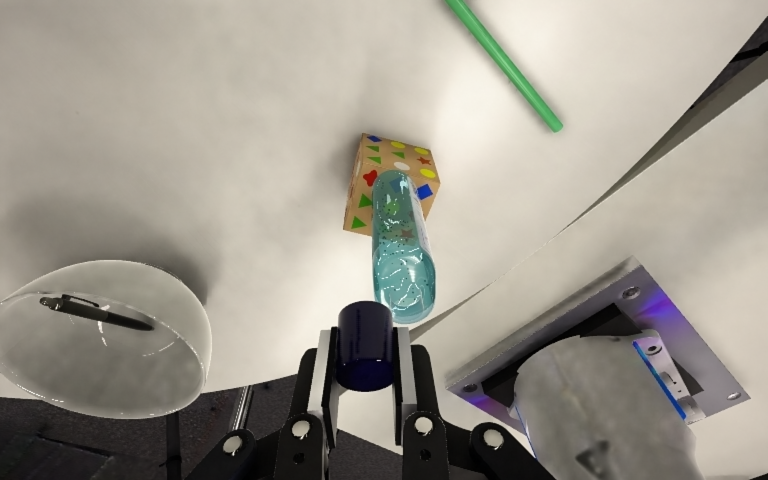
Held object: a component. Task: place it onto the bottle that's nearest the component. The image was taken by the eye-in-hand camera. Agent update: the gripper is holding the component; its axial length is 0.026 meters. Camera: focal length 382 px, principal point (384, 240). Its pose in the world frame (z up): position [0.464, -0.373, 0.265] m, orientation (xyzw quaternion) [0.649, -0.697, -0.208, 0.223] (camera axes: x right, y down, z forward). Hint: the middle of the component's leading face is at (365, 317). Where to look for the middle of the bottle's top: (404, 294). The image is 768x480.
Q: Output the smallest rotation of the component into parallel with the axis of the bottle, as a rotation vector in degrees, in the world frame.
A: [-1, 5, 0]

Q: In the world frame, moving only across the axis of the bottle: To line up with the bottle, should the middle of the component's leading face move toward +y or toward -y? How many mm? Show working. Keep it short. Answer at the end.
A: Move to the right ≈ 17.9 mm, along [-0.01, -1.00, 0.00]
Move further from the camera ≈ 9.4 mm, along [-1.00, 0.01, 0.00]
y: 17.9 × -1.0 + 9.4 × 0.01 = -17.8 mm
So: 17.8 mm -y

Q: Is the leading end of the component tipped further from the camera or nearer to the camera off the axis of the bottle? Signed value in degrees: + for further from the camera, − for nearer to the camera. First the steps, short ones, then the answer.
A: Leading end at (365, 317)
20 mm back along its center line: (366, 361)
If it were straight, that would be at (365, 358)
The difference has a component of 3.2 px further from the camera
At about 1.71 px/mm, that's 3.2 / 1.71 = 1.9 mm
Its back end leans asin(1.9 / 20) = 5° that way, so its leading end points nearer to the camera
So: -5

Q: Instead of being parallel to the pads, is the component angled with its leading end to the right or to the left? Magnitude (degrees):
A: 2° left

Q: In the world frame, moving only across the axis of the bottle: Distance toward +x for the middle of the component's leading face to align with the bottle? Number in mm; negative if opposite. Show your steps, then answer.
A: Move to the right ≈ 17.9 mm, along [-0.01, -1.00, 0.00]
Move further from the camera ≈ 9.4 mm, along [-1.00, 0.01, 0.00]
x: 17.9 × -0.01 + 9.4 × -1.0 = -9.6 mm
So: -9.6

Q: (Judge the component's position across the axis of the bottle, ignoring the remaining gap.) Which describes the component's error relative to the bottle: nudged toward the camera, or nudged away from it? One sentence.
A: It's nudged toward the camera.

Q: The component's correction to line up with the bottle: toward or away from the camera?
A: Away

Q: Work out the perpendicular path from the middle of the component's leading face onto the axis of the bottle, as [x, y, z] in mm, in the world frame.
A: [-9.5, -17.9, 0.0]
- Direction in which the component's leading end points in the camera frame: [-0.06, -0.65, 0.76]
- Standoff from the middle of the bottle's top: 22.0 mm
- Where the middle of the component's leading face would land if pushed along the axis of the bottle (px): (365, 282)
